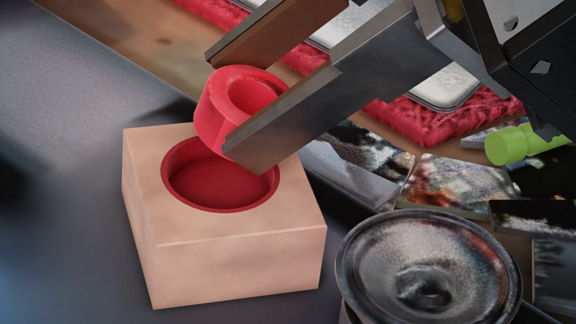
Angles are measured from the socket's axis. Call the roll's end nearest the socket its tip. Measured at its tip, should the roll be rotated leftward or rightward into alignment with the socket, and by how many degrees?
Rightward, 14°
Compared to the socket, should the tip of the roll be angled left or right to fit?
Right.
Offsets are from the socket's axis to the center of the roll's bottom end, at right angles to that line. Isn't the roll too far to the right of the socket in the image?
Yes
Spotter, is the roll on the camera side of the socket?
No
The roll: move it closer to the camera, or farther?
Closer
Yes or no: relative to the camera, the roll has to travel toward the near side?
Yes
